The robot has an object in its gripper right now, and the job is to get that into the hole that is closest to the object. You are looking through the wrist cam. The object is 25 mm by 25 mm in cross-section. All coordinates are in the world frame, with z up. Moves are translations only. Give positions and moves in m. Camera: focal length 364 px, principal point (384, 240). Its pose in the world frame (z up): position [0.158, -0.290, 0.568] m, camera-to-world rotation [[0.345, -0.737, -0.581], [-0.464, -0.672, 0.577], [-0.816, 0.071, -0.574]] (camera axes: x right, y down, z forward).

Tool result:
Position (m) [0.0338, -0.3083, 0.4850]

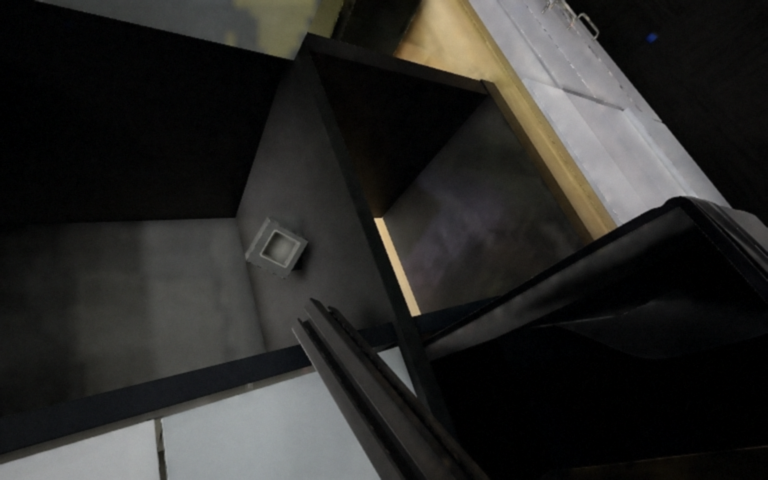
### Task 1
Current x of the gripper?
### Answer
0.0338
